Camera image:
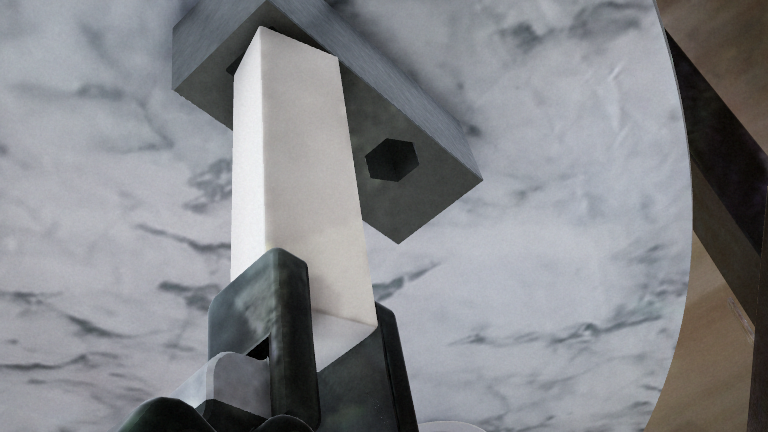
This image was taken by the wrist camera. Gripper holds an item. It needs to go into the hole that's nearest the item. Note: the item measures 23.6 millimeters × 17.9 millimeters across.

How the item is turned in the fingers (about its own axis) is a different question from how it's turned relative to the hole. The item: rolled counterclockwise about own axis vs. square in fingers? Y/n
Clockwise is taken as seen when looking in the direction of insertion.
Yes
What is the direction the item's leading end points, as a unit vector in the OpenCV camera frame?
[-0.12, -0.68, 0.72]
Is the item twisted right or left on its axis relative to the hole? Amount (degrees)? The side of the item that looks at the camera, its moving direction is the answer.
18.5° left
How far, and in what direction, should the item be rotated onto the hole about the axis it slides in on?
18.5 degrees clockwise
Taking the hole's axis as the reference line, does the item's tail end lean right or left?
Left
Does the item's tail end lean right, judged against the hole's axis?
No
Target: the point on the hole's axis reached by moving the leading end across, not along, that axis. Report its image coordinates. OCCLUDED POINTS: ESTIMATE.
(281, 78)
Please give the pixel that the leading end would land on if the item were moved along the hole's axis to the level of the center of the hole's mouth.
(285, 61)
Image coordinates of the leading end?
(285, 66)
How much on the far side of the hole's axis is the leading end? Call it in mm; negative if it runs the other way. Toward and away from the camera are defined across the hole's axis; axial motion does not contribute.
-4
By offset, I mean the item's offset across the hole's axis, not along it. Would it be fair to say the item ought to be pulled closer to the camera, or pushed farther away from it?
pushed
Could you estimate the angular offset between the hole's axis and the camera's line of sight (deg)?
33.2
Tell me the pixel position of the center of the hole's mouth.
(280, 73)
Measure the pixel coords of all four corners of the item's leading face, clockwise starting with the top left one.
(259, 23), (339, 56), (310, 105), (232, 76)
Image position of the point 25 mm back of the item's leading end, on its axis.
(289, 121)
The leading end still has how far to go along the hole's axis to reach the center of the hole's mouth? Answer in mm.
3 mm
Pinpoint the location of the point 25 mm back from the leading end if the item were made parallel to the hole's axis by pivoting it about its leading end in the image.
(295, 120)
